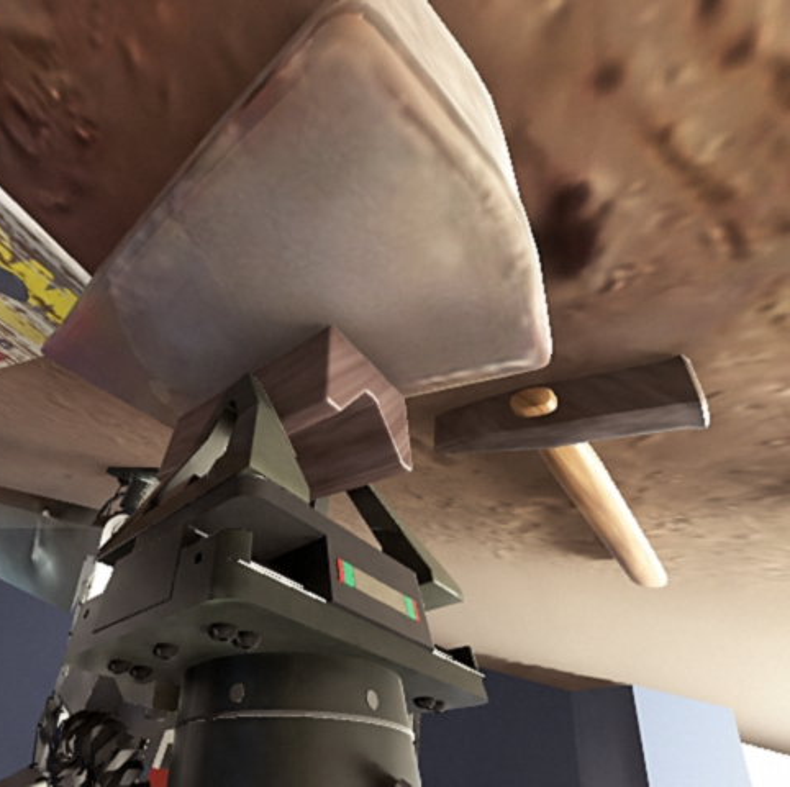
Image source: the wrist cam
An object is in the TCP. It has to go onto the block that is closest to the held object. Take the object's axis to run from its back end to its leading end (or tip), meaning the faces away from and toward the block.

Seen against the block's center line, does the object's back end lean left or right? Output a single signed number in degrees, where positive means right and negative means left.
5
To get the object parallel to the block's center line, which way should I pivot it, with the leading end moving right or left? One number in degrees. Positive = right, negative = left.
5
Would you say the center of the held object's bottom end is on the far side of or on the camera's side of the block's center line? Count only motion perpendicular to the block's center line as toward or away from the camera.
far side
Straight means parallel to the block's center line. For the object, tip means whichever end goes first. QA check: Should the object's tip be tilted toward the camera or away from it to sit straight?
The tip should be tilted 11° toward the camera.
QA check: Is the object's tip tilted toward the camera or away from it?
The tip is tilted 11° away from the camera.
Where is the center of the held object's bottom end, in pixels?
[280, 407]
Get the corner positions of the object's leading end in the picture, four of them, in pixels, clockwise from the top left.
[178, 416], [331, 321], [405, 396], [249, 461]
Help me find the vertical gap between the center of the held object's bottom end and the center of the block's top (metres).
0.0115 m
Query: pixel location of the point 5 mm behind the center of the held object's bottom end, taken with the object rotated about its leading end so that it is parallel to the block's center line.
[278, 416]
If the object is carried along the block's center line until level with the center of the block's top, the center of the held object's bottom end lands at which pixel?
[286, 387]
